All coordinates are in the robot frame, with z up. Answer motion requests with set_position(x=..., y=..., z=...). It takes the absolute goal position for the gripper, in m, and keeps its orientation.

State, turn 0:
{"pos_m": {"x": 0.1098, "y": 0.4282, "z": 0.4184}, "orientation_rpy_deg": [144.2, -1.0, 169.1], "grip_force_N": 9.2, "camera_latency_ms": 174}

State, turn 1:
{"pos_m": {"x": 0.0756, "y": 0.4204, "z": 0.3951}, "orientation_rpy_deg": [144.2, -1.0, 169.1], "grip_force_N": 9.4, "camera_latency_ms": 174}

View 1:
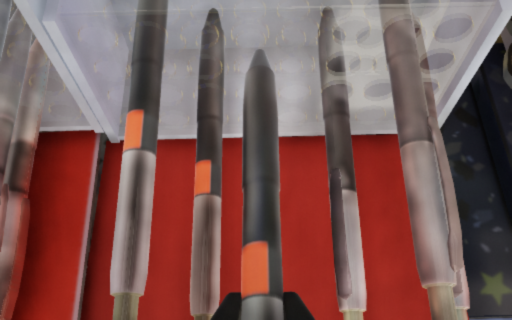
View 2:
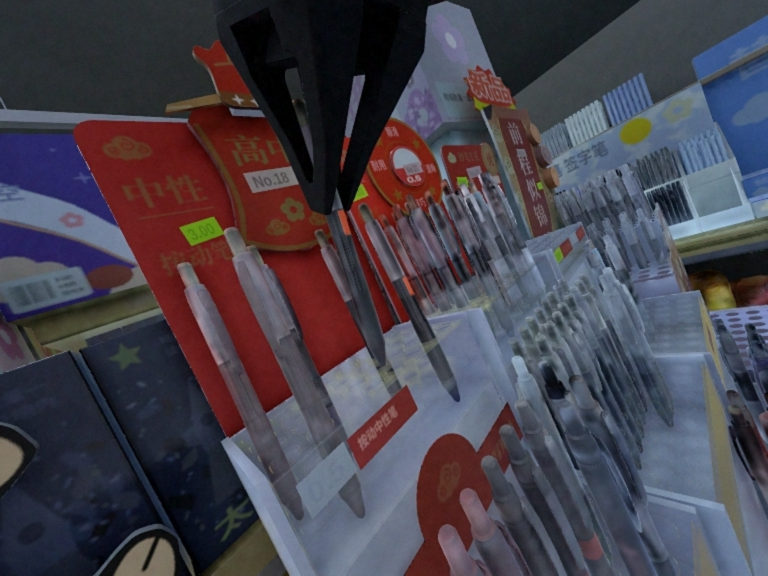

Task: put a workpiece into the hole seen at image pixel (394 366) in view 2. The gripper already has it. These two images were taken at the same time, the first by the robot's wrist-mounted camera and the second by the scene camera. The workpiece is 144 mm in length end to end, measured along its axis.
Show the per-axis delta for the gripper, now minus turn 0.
{"x": -0.0342, "y": -0.0078, "z": -0.0233}
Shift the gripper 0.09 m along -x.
set_position(x=-0.0144, y=0.4204, z=0.3951)
